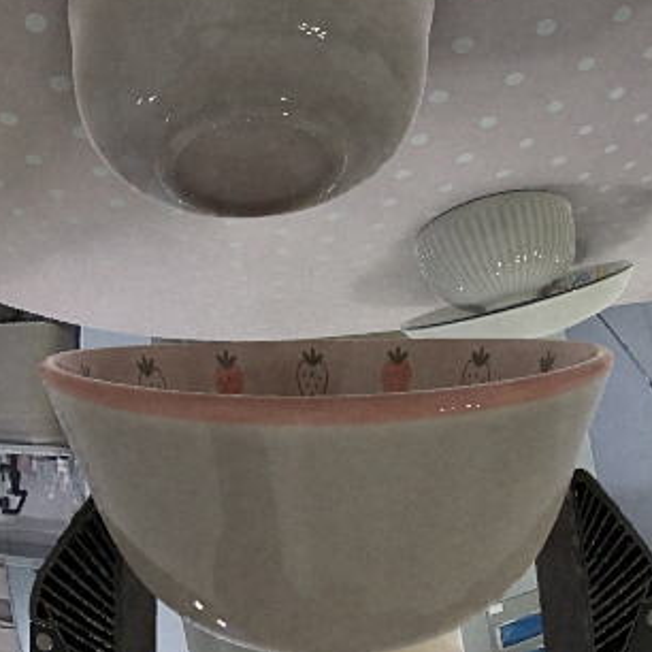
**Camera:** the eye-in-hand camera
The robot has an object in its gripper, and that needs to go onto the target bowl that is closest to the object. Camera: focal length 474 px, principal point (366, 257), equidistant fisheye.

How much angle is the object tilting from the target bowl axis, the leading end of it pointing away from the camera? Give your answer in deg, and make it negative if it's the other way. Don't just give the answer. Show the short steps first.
If it were straight, the object would be seen about 79° from end-on
It's seen about 94° from end-on
Its tail end leans 94 - 79 = 15° farther from the camera, so its leading end points closer to the camera
Final answer: -15
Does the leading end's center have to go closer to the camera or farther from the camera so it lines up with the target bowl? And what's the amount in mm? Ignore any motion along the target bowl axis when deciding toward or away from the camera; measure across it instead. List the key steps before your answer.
Leading end at (326, 352), target bowl at (251, 173)
Gap along the axis ≈ 48.1 mm
Pushed straight on, it lands at (305, 176)
Its miss has a component of 7.0 px farther from the camera
Scale that way ≈ 2.04 px/mm
Offset = 7.0 / 2.04 = 3.4 mm
Final answer: Closer, 3.4 mm
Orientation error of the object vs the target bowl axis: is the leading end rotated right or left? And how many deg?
Right, 5°
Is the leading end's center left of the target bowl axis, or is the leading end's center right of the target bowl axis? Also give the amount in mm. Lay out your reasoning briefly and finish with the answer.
Leading end at (326, 352), target bowl at (251, 173)
Gap along the axis ≈ 48.1 mm
Pushed straight on, it lands at (305, 176)
Its miss has a component of 53.7 px right
Scale that way ≈ 3.73 px/mm
Offset = 53.7 / 3.73 = 14.4 mm
Final answer: Right, 14.4 mm
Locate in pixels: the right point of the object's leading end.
(563, 338)
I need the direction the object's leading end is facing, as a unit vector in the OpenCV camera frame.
[-0.02, -0.99, 0.12]
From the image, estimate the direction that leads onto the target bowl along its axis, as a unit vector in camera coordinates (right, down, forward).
[-0.15, -0.92, 0.37]
